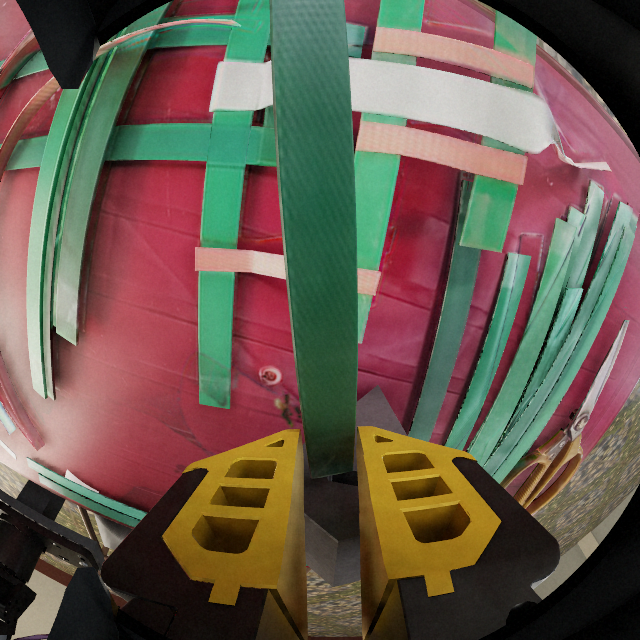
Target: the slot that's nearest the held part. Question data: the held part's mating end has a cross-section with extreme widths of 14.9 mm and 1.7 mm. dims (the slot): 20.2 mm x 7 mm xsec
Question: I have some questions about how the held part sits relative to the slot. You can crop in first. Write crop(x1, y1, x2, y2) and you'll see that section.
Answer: crop(240, 340, 460, 560)
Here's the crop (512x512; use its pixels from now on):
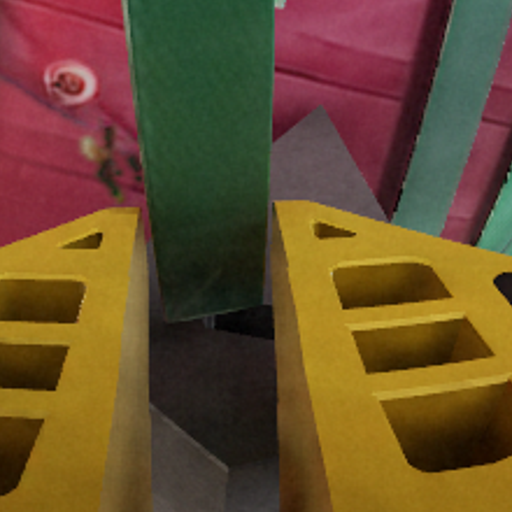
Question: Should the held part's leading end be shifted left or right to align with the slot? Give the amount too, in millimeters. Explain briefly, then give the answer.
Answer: Leading end at (213, 313), slot at (269, 322)
Gap along the axis ≈ 7.0 mm
Pushed straight in, it lands at (212, 341)
Its miss has a component of 55.5 px left
Scale that way ≈ 6.66 px/mm
Offset = 55.5 / 6.66 = 8.3 mm
So: right, 8.3 mm
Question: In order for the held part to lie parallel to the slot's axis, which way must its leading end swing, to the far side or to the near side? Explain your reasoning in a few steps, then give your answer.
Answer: If it were straight, the held part would be seen about 39° from end-on
It's seen about 34° from end-on
Its back end leans 39 - 34 = 5° to the near side, so its leading end points to the far side
So: near side
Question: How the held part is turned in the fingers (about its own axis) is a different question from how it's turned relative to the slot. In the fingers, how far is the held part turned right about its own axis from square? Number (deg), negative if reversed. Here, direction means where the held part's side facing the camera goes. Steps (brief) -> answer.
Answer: Across its leading end, its midline runs from (164, 319) to (262, 305)
Square in the fingers, that would run from (164, 315) to (262, 309)
So it's rolled about 7° right
So: 7
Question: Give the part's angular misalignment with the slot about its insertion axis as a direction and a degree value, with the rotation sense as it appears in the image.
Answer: anticlockwise 22 deg
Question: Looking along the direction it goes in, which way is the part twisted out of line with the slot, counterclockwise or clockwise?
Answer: It's twisted 22° counterclockwise out of line.
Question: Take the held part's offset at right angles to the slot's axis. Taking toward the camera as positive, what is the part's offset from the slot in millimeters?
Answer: 4.7 mm
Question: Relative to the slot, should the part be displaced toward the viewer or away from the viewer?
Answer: Away from the viewer
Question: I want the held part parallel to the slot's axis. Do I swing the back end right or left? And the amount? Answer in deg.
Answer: right, 4°
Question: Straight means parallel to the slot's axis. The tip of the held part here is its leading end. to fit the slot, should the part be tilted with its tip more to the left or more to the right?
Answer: left
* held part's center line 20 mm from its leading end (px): (205, 223)
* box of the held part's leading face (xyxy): [163, 301, 263, 324]
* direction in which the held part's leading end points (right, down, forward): [0.07, 0.88, 0.47]
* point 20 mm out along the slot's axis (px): (280, 231)
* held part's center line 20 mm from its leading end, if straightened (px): (217, 213)
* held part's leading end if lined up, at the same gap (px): (273, 292)
